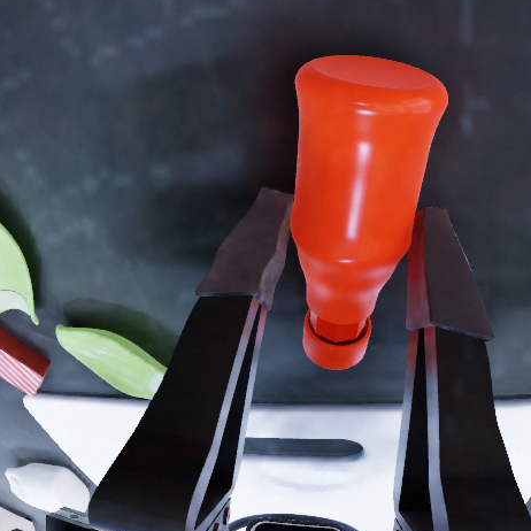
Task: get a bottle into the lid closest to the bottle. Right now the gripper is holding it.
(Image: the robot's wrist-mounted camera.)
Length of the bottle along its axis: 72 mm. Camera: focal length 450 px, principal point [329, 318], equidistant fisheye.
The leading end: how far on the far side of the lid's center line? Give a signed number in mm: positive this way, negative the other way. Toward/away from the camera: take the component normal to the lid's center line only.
-4
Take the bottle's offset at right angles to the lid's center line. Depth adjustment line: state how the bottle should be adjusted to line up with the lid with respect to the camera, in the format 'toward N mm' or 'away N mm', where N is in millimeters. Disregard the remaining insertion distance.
away 4 mm
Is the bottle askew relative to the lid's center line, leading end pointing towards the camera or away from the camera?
Towards
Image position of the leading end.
[337, 321]
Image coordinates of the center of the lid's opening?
[338, 321]
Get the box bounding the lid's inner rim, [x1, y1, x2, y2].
[309, 299, 366, 344]
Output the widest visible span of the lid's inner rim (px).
57 px
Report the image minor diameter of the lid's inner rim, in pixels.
44 px
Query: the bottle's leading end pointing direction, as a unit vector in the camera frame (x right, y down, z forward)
[-0.09, 0.69, 0.72]
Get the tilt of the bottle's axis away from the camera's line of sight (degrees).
44°
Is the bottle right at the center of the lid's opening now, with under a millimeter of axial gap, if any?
No
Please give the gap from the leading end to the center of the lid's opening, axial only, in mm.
4 mm
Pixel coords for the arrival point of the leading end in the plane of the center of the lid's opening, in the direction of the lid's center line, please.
[336, 330]
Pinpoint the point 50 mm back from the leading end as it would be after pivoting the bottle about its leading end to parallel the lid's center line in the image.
[363, 171]
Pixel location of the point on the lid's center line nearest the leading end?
[339, 312]
